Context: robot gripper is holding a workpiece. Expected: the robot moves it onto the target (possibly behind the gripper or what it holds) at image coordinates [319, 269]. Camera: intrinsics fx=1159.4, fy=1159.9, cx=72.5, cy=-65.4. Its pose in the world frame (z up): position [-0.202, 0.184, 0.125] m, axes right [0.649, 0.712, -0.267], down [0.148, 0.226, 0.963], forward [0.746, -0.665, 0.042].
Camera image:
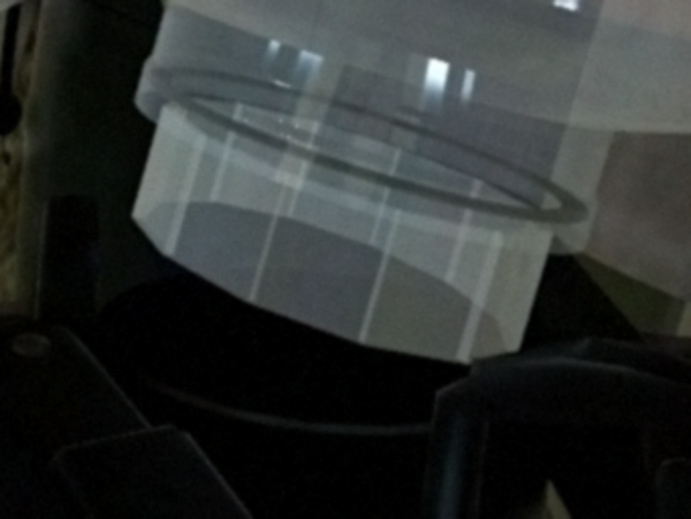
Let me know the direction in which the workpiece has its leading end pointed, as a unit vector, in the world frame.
[-0.15, -0.19, -0.97]
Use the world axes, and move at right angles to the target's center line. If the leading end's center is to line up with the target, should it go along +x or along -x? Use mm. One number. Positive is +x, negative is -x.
1.7
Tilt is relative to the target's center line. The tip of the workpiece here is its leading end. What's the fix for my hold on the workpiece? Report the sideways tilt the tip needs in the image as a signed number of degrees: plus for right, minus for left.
14°
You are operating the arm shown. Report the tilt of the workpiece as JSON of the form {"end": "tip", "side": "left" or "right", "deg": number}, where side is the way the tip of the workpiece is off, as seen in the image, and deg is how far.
{"end": "tip", "side": "left", "deg": 14}
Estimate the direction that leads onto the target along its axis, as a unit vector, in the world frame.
[0.00, 0.00, -1.00]
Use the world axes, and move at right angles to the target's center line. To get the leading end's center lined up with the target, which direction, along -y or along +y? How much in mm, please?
-y, 2.3 mm
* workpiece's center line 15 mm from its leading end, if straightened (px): [278, 449]
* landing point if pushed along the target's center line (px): [328, 277]
